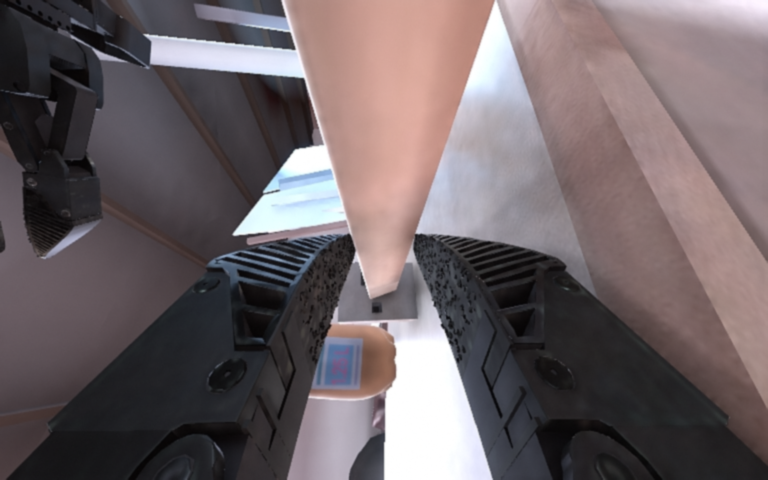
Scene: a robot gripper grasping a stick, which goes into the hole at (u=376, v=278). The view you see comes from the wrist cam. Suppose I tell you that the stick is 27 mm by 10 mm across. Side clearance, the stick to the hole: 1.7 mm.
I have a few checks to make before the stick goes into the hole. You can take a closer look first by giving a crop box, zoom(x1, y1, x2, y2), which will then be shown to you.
zoom(340, 240, 440, 340)
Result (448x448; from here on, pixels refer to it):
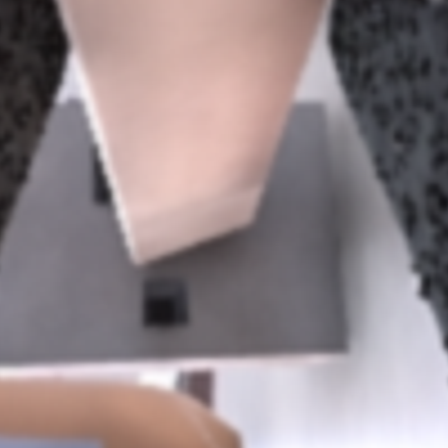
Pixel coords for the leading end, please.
[187, 221]
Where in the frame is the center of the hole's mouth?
[161, 172]
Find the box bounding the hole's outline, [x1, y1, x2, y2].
[92, 142, 231, 204]
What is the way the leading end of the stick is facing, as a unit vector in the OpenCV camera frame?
[-0.01, 0.38, 0.92]
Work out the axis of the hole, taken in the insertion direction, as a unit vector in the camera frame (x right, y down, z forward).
[-0.11, 0.39, 0.91]
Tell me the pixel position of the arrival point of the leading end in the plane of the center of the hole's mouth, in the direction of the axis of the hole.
[185, 223]
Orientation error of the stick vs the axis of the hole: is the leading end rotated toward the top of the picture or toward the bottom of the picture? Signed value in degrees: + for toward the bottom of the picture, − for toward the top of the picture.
-1
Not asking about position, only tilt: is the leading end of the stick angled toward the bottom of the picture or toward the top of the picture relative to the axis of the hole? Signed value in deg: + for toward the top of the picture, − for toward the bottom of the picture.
1
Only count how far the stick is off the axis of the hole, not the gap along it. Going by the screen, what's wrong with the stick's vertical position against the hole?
It's low
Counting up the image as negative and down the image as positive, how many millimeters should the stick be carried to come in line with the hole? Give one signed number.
-11.1 mm
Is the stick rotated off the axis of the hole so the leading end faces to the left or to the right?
right
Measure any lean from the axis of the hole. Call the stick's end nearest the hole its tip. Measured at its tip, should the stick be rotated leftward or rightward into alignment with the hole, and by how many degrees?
Leftward, 6°
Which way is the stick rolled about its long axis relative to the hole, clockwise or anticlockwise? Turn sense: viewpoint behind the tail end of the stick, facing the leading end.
anticlockwise
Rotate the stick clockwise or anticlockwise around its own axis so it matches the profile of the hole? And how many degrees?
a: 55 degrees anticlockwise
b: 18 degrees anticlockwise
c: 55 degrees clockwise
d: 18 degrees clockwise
d
